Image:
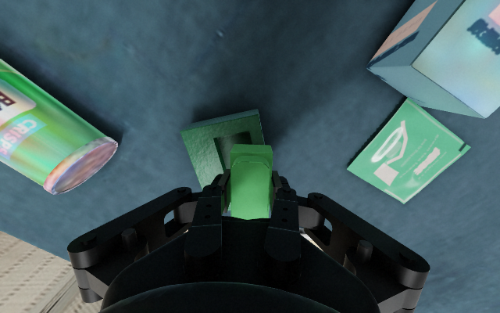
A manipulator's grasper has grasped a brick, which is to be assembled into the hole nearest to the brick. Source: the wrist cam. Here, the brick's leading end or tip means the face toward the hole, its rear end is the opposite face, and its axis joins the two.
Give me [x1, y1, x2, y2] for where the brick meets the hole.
[200, 90, 320, 210]
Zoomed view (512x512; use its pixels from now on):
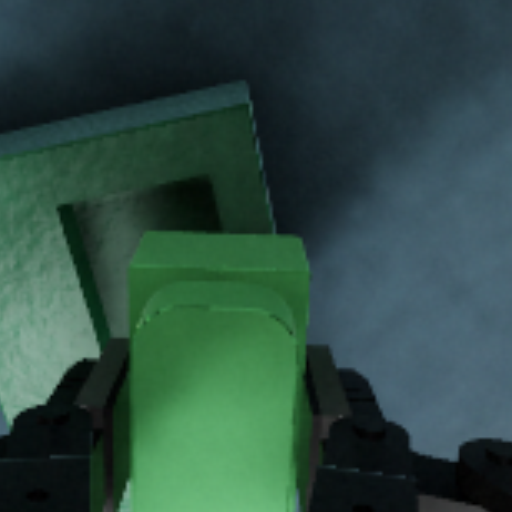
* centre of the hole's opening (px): (167, 324)
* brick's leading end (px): (218, 377)
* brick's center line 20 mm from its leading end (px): (214, 424)
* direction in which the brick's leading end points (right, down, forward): [0.04, -0.33, 0.94]
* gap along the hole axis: 18.9 mm
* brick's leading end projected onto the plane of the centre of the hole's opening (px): (219, 336)
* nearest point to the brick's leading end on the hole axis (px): (160, 364)
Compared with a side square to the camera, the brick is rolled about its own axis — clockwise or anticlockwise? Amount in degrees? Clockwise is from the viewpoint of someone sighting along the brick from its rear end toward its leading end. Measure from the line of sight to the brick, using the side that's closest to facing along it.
2 deg anticlockwise
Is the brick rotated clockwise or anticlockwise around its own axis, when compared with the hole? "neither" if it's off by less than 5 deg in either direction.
clockwise
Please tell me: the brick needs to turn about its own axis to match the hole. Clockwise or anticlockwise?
anticlockwise
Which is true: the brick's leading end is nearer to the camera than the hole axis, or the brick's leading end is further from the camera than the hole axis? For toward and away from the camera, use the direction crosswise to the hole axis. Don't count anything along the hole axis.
further
